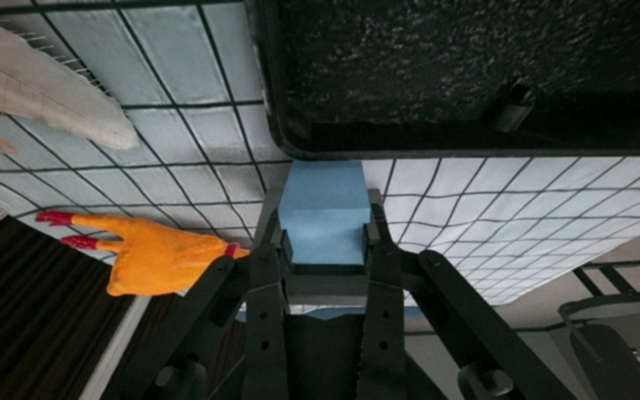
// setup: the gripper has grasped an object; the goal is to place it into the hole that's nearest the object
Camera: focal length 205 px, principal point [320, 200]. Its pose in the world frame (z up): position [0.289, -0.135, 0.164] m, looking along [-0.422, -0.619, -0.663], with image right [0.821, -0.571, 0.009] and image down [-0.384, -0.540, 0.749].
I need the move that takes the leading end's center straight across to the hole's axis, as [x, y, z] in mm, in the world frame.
[0.3, -0.2, 2.7]
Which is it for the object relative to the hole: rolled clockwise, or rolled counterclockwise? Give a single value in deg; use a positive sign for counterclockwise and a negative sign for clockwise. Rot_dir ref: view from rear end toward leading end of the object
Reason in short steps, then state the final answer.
Across its leading end, its midline runs from [293, 233] to [362, 233]
Matched to the hole, that would run from [293, 233] to [362, 232]
So it's rolled about 1° clockwise
Final answer: -1
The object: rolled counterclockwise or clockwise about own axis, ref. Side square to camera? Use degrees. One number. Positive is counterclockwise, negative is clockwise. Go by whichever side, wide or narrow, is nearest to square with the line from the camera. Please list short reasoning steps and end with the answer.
Across its leading end, its midline runs from [293, 233] to [362, 233]
Square to the camera, that would run from [293, 234] to [362, 231]
So it's rolled about 4° clockwise
Final answer: -4
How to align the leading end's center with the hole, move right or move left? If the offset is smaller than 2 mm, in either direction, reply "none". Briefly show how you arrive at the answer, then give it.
Leading end at [327, 233], hole at [328, 240]
Gap along the axis ≈ 6.0 mm
Pushed straight in, it lands at [327, 237]
Its miss has a component of 0.6 px left
Scale that way ≈ 1.33 px/mm
Offset = 0.6 / 1.33 = 0.5 mm
Final answer: none
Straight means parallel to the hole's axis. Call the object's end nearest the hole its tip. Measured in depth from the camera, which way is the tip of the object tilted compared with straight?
Toward the camera
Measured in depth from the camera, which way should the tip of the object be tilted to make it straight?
Away from the camera
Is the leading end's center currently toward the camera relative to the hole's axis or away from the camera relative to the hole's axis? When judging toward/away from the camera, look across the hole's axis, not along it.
away
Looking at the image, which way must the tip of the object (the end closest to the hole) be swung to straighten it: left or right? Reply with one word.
left
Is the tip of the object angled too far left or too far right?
Too far right
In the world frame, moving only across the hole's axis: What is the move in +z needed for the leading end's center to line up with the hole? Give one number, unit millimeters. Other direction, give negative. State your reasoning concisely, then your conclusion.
Move right ≈ 0.5 mm, along [0.83, -0.55, 0.05]
Move away from the camera ≈ -2.7 mm, along [0.04, -0.03, -1.00]
z: 0.5 × 0.05 + -2.7 × -1.0 = 2.7 mm
Final answer: 2.7
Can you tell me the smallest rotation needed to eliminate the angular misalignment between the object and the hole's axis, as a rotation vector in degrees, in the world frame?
[7, -4, -2]
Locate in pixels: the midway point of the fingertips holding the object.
[326, 213]
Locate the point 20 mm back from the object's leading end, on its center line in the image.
[326, 213]
